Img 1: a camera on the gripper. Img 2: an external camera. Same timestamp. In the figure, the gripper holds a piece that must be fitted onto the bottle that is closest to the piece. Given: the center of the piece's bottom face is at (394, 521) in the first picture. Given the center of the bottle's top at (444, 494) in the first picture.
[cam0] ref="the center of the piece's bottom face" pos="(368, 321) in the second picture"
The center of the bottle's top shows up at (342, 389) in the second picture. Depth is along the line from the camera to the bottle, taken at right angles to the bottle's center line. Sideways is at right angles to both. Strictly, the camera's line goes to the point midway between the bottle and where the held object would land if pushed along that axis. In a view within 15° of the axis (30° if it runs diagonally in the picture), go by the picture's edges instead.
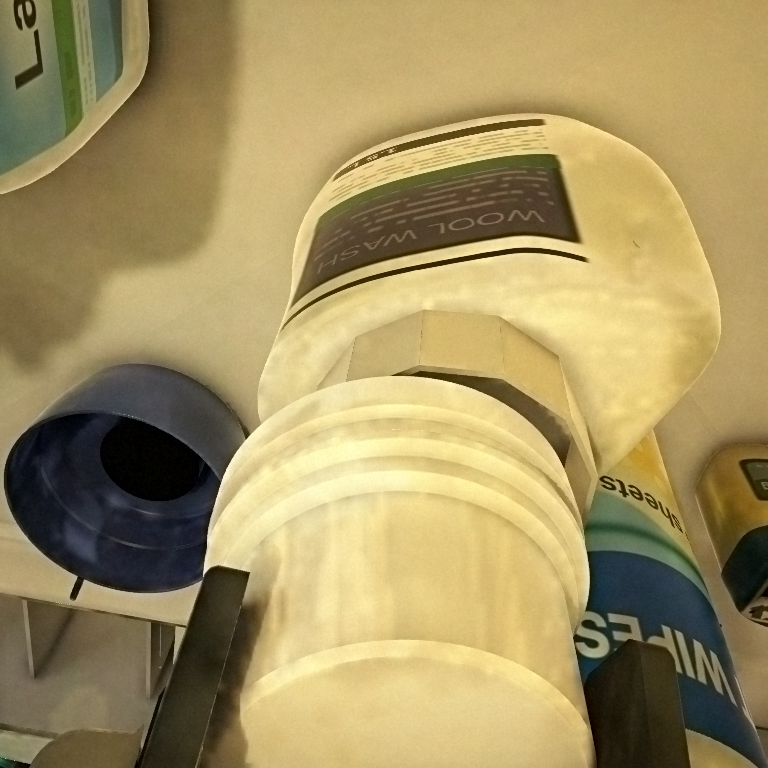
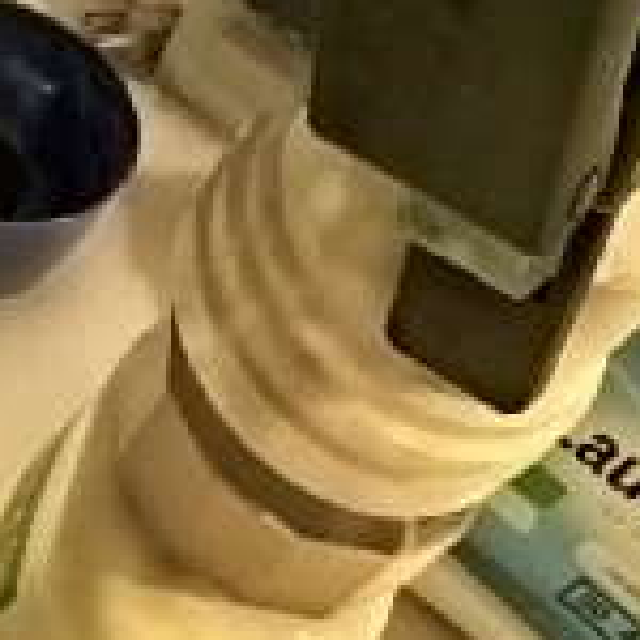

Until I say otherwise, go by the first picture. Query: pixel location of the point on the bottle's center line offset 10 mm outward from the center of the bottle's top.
(443, 524)
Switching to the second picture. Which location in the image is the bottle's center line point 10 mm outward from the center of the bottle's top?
(369, 358)
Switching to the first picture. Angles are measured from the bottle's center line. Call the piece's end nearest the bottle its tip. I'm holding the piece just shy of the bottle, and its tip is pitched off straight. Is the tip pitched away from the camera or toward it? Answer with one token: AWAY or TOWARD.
AWAY
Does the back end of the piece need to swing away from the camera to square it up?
Yes
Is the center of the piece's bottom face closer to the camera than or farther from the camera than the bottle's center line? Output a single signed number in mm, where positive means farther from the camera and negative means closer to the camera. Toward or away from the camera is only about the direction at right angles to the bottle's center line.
+3.1
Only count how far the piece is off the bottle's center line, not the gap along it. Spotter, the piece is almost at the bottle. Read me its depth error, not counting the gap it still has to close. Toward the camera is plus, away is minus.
-3.1 mm
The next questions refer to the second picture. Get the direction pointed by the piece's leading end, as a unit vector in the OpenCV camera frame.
[-0.30, 0.52, 0.80]
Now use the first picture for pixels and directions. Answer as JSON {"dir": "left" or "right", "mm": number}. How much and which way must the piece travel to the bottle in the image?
{"dir": "right", "mm": 10.4}
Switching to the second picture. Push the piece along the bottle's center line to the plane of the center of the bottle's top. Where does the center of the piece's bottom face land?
(350, 342)
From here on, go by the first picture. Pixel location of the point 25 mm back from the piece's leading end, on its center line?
(395, 606)
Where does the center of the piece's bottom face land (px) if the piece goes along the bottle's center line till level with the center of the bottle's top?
(396, 501)
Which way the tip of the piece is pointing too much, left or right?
It points too much to the left.
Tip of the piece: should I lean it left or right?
Right.
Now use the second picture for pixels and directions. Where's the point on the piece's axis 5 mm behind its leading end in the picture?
(382, 307)
